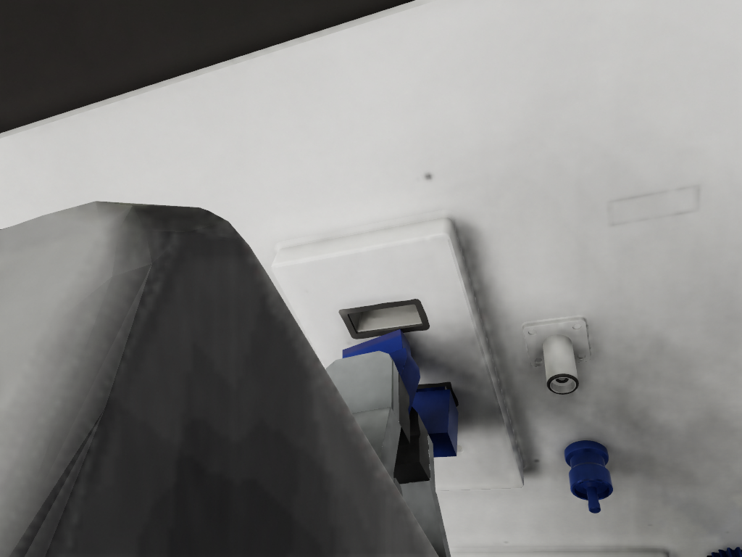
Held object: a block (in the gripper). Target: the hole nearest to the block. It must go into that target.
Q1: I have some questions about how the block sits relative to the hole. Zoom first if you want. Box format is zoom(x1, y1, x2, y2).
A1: zoom(320, 270, 490, 440)
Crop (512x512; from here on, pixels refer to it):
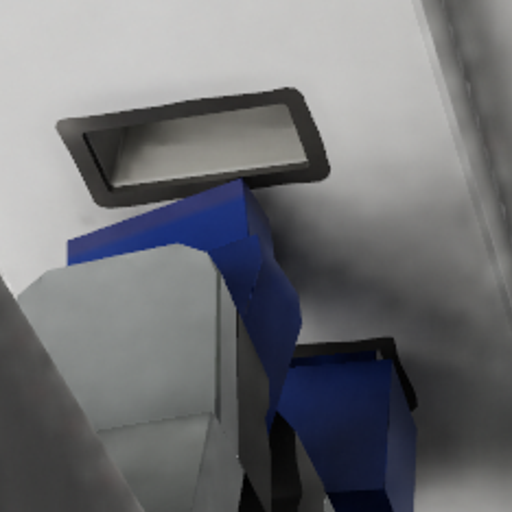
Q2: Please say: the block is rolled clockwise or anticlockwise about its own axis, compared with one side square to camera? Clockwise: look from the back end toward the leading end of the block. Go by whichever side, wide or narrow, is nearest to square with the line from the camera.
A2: anticlockwise
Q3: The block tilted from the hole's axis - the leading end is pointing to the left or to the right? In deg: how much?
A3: 11 degrees left
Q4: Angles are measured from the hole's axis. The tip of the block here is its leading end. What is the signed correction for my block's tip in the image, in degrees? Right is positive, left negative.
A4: 11°
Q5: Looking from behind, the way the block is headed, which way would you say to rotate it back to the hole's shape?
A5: Clockwise.
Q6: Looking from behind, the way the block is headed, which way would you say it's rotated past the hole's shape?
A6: Counterclockwise.
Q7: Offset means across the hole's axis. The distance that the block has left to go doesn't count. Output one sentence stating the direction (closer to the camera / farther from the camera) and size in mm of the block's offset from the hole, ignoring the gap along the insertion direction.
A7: The block is 8.5 mm farther from the camera.
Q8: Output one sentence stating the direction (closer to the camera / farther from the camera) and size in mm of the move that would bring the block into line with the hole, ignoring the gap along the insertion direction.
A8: Move it 8.5 mm closer to the camera.
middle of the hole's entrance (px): [195, 150]
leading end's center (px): [167, 230]
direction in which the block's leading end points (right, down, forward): [-0.04, -0.65, 0.76]
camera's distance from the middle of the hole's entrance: 16.1 cm
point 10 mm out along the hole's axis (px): [180, 226]
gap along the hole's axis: 3.0 mm
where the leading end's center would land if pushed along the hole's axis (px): [172, 208]
